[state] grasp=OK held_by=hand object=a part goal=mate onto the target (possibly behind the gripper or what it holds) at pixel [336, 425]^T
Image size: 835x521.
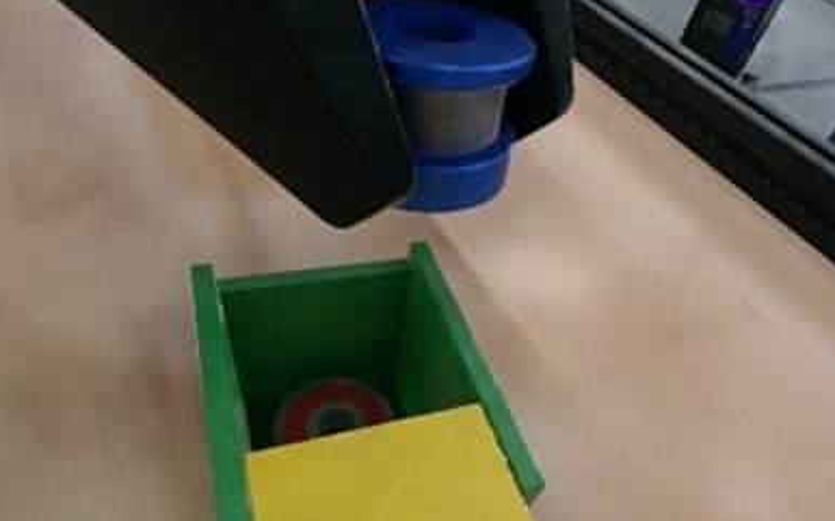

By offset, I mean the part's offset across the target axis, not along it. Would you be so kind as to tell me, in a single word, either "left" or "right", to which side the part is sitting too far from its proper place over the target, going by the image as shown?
right
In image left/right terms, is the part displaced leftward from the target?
No
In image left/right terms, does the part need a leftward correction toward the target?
Yes
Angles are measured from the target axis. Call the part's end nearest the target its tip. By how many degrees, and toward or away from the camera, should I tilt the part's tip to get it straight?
4 degrees, away from the camera.
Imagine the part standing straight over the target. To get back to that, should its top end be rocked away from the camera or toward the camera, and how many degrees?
Toward the camera, 4 degrees.
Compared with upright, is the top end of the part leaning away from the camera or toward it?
away
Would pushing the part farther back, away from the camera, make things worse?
Yes
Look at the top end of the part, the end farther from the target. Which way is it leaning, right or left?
Left
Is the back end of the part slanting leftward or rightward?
It slants leftward.
